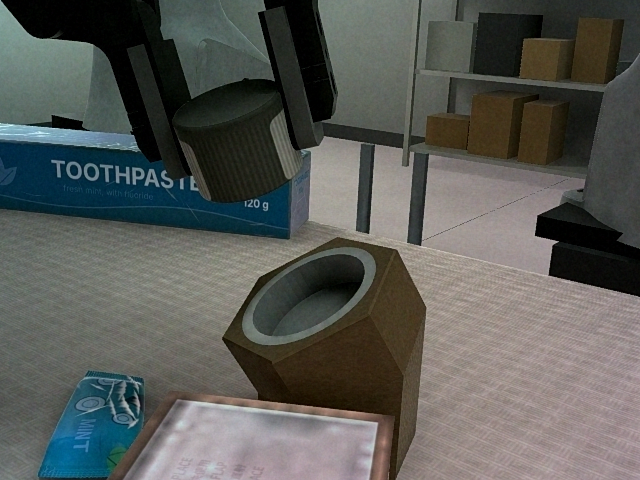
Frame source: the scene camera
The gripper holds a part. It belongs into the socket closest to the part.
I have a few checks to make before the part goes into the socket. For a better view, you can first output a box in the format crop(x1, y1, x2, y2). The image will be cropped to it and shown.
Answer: crop(140, 80, 480, 420)
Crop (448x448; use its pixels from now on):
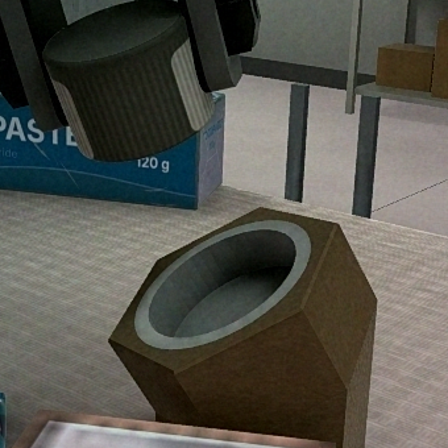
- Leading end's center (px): (147, 126)
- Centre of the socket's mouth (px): (221, 281)
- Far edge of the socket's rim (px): (203, 249)
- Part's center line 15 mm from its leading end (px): (124, 63)
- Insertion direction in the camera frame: [0.44, 0.79, 0.43]
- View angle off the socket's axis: 62°

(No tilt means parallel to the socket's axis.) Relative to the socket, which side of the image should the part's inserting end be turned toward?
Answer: Right

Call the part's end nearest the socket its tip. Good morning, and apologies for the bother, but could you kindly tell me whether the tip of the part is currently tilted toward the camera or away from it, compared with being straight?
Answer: Away

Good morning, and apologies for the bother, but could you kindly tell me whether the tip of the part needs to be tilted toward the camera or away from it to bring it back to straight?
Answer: Toward

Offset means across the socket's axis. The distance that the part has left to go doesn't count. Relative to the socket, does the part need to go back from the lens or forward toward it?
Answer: Forward toward the lens, 15 mm.

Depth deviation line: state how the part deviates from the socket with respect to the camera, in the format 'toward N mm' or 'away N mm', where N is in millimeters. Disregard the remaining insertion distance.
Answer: away 15 mm
